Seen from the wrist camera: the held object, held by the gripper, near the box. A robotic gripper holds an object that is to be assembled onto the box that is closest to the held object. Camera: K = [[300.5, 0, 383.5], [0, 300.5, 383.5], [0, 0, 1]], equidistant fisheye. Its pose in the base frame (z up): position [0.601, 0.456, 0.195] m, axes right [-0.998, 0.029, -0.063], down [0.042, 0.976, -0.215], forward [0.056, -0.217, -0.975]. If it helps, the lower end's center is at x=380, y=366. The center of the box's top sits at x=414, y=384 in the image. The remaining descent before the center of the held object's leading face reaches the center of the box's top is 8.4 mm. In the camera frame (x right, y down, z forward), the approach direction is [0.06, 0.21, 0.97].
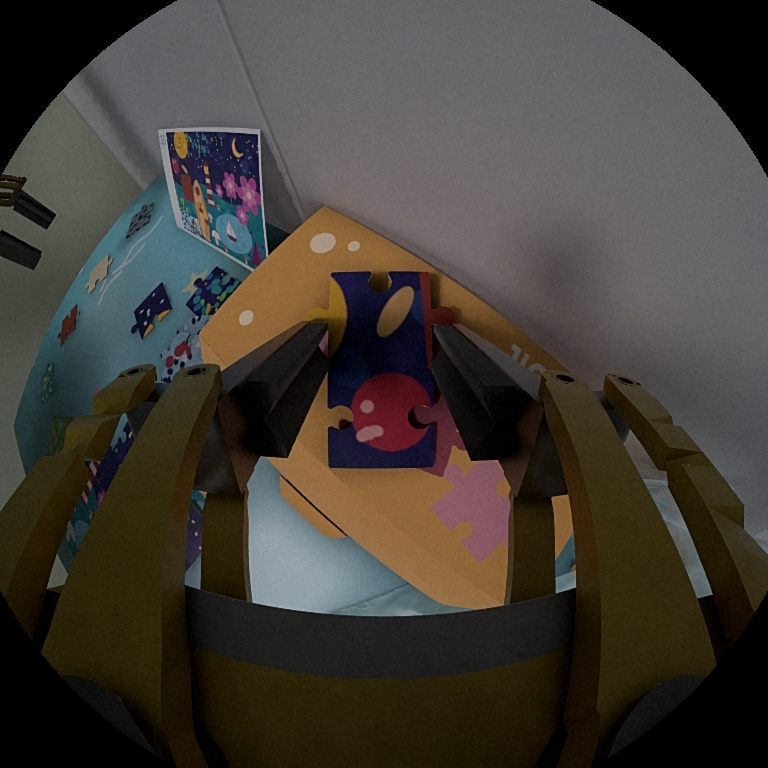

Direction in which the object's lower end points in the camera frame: [-0.01, 0.07, 1.00]
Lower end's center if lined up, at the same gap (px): x=414, y=380
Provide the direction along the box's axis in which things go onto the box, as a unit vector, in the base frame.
[0.00, 0.00, -1.00]
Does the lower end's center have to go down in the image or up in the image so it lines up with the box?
Down
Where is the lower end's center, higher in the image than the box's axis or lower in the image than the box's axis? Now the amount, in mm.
Higher, 6.5 mm
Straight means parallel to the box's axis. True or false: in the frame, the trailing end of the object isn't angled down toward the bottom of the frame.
False
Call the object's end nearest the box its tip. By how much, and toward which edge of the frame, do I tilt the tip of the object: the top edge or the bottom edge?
8° toward the bottom edge
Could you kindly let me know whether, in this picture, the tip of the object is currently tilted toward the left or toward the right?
The tip is tilted toward the left.
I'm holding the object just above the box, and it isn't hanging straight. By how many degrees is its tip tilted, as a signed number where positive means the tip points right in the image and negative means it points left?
-4°
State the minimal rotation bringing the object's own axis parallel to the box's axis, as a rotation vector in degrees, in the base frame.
[8, 4, 0]
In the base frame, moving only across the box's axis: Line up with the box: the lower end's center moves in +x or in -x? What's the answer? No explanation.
-x
